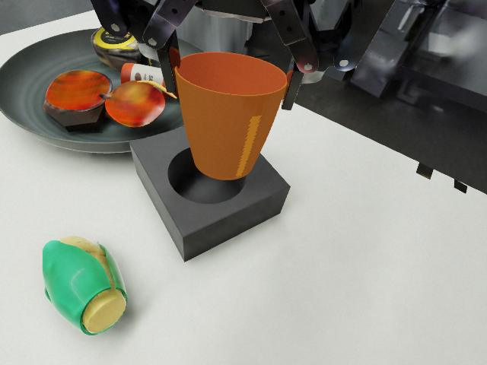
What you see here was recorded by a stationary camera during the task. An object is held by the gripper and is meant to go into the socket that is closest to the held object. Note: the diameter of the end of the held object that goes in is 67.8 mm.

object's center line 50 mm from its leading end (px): (228, 109)
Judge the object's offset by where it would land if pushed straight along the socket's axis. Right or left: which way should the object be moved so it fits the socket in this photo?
left
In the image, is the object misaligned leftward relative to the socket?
No
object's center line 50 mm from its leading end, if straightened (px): (228, 114)
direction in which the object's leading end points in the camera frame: [-0.12, 0.75, 0.65]
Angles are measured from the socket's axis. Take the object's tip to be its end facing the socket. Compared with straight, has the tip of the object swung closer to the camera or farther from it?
closer
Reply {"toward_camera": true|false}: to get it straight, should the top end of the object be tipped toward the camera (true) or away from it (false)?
{"toward_camera": true}
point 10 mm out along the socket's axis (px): (208, 164)
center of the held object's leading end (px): (223, 161)
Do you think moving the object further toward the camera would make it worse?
No
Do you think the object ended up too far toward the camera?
No
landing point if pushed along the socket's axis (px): (223, 168)
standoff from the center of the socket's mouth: 9.1 mm
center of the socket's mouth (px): (207, 171)
